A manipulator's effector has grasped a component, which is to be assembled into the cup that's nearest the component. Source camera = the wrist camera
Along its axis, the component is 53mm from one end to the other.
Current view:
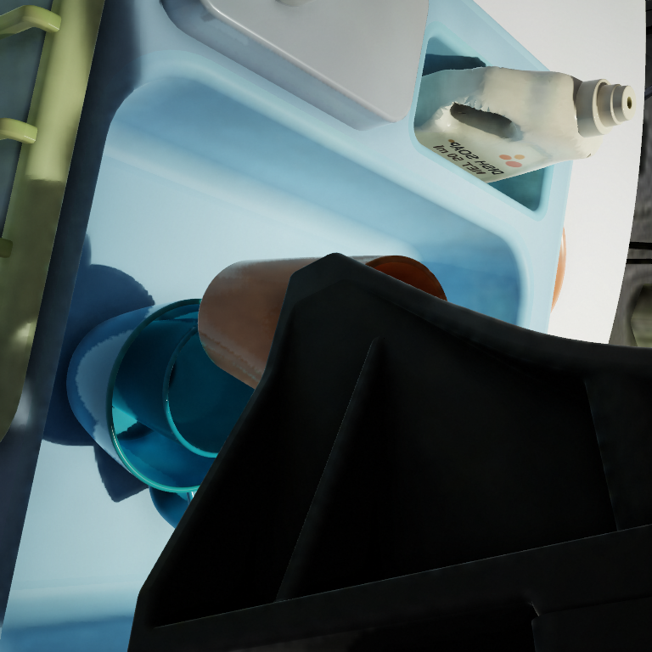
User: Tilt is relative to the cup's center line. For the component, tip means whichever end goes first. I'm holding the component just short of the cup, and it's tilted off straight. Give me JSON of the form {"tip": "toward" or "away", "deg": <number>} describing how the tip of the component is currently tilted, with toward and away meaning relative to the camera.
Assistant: {"tip": "away", "deg": 2}
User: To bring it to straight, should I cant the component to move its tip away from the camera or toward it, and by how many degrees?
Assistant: Tip toward the camera, 2°
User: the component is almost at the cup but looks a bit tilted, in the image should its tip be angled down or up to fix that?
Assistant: its tip should be angled down.
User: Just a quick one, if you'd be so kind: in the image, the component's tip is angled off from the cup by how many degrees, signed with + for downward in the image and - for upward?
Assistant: -5°
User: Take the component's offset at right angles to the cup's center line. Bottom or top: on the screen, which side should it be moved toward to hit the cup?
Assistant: bottom
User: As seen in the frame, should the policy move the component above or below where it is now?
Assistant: Below
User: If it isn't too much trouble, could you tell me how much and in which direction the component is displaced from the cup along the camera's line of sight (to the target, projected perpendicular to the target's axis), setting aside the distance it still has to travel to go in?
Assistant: 9.8 mm toward the camera
